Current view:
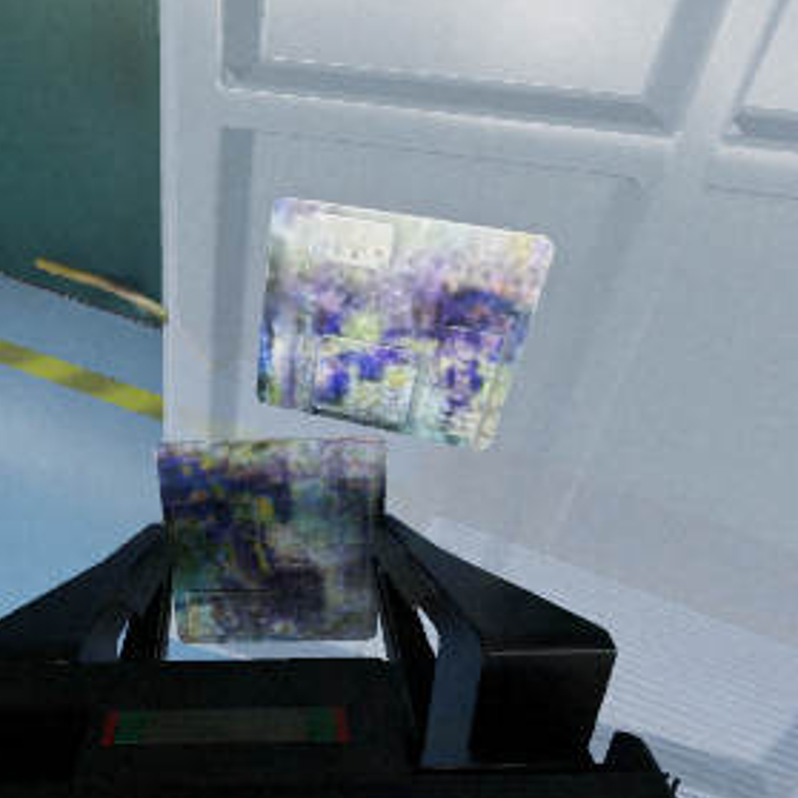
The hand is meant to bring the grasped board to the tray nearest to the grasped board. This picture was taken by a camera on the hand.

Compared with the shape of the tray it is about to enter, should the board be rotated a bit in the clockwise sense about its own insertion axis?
Yes
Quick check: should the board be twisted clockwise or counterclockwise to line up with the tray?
clockwise
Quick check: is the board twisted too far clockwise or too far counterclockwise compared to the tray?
counterclockwise
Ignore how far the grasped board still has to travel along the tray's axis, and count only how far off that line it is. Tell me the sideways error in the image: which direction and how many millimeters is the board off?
Left, 15.3 mm
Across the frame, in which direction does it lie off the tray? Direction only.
left
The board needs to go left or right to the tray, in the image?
Right
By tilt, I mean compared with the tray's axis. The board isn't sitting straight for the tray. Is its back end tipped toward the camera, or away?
Toward
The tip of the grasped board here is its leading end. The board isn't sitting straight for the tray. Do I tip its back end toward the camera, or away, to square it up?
Away
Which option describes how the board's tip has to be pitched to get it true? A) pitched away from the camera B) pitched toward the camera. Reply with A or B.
B
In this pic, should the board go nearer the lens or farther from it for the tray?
Nearer
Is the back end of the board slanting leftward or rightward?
It slants rightward.
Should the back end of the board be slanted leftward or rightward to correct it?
It should be slanted leftward.
